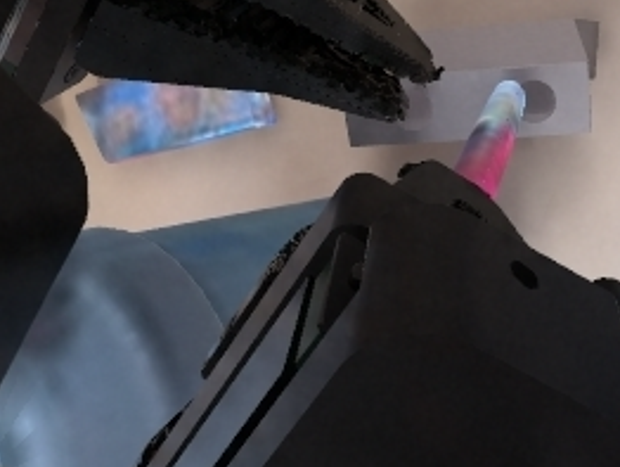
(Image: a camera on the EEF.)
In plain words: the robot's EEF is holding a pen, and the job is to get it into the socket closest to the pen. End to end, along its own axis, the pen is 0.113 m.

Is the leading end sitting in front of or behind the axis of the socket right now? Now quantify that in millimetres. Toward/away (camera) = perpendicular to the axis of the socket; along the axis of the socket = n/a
6.3 mm in front
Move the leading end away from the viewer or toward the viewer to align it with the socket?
Away
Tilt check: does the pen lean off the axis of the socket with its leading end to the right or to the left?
Right
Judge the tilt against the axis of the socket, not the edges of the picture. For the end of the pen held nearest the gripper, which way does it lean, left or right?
left
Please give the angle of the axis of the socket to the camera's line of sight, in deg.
25
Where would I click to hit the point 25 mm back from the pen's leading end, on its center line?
(503, 113)
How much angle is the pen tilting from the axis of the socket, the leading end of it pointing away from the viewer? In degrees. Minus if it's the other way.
7
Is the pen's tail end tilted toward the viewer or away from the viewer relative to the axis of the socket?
Toward
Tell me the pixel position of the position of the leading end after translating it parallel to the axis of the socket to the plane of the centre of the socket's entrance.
(513, 86)
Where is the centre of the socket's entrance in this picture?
(533, 101)
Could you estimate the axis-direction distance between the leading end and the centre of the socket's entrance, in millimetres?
0.7
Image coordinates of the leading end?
(513, 87)
